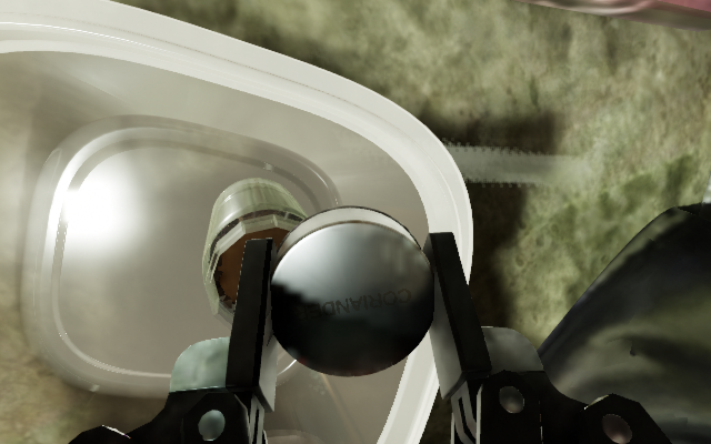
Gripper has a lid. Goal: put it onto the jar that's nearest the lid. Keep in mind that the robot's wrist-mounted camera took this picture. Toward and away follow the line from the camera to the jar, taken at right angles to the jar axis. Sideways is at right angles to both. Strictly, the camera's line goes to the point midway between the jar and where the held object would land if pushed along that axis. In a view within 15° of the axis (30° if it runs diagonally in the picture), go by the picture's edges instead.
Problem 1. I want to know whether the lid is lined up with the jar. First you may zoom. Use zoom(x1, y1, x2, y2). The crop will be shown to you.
zoom(100, 30, 510, 440)
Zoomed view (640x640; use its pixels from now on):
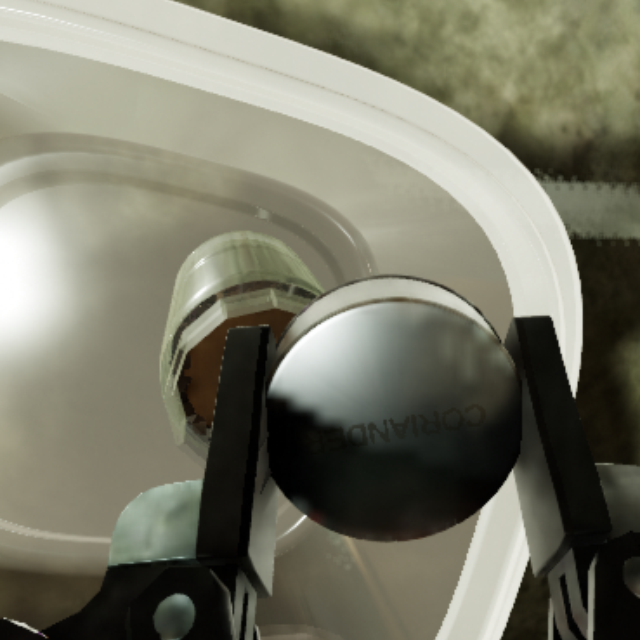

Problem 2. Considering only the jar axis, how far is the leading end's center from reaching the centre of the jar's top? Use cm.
1.0 cm

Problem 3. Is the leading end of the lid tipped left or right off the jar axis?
right

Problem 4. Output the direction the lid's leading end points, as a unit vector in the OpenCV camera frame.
[-0.07, -0.26, 0.96]

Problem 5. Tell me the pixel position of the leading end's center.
(389, 392)

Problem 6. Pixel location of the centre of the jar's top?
(270, 397)

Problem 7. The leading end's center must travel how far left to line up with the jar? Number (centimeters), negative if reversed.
2.0

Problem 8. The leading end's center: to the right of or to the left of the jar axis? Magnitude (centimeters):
2.0 cm right

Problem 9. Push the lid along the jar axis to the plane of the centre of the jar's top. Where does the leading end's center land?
(375, 373)
